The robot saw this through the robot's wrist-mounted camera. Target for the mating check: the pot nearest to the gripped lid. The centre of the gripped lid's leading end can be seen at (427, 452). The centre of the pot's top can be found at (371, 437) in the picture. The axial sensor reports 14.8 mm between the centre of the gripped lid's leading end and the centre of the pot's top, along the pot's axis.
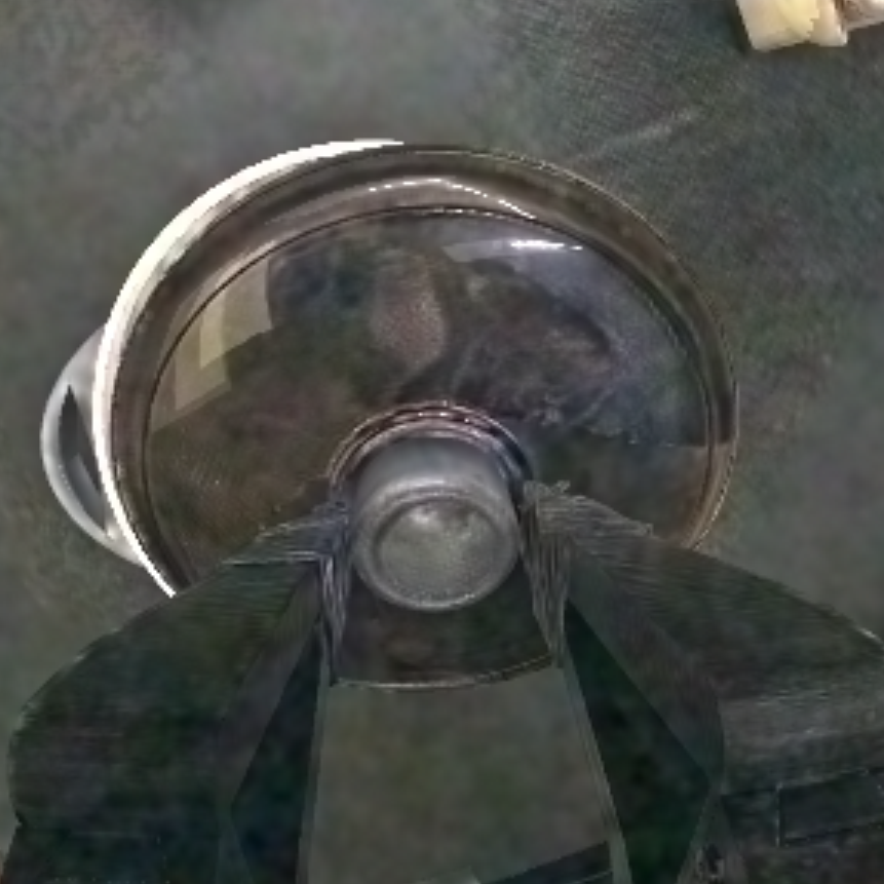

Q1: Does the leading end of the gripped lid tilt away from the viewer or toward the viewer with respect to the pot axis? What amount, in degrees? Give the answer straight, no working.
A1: 14 degrees toward
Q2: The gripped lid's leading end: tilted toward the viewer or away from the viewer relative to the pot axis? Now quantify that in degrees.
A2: 14 degrees toward
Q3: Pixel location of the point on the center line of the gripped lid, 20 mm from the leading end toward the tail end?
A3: (435, 517)
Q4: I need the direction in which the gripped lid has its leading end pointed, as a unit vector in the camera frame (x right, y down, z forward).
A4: [-0.08, -0.55, 0.83]
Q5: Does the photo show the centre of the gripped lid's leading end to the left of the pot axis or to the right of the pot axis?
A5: right
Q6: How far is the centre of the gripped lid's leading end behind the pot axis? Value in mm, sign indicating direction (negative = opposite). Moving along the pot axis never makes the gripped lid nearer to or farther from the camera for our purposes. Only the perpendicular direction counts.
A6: -2.0
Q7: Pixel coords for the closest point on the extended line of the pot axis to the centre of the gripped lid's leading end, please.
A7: (368, 461)
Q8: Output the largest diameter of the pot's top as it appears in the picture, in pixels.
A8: 566
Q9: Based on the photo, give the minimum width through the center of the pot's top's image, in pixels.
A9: 539
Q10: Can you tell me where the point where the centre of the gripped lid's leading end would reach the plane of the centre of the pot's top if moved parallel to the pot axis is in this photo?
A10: (426, 429)
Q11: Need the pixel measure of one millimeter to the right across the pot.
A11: 5.0
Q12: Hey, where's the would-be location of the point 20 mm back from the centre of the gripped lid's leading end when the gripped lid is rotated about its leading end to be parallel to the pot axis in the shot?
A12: (430, 491)
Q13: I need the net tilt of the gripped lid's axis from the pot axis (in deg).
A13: 14
